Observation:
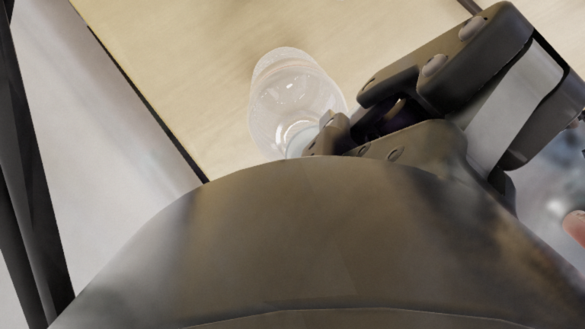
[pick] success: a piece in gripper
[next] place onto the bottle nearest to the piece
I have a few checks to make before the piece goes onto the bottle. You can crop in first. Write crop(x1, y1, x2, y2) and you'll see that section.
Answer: crop(240, 70, 380, 210)
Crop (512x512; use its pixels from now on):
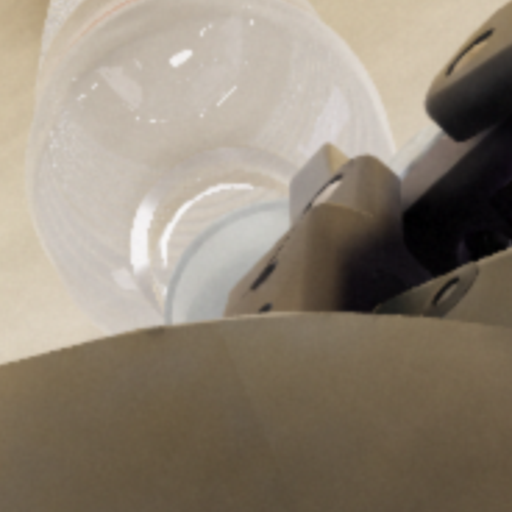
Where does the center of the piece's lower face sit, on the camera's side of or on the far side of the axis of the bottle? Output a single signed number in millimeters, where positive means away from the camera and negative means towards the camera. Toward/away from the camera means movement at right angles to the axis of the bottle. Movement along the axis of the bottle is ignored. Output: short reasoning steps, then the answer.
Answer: Leading end at (279, 307), bottle at (235, 254)
Gap along the axis ≈ 34.9 mm
Pushed straight on, it lands at (249, 225)
Its miss has a component of 22.8 px towards the camera
Scale that way ≈ 6.48 px/mm
Offset = 22.8 / 6.48 = 3.5 mm
Answer: -3.5
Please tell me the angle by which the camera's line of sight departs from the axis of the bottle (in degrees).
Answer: 19
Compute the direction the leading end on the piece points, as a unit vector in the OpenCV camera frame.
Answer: [-0.09, -0.42, 0.90]
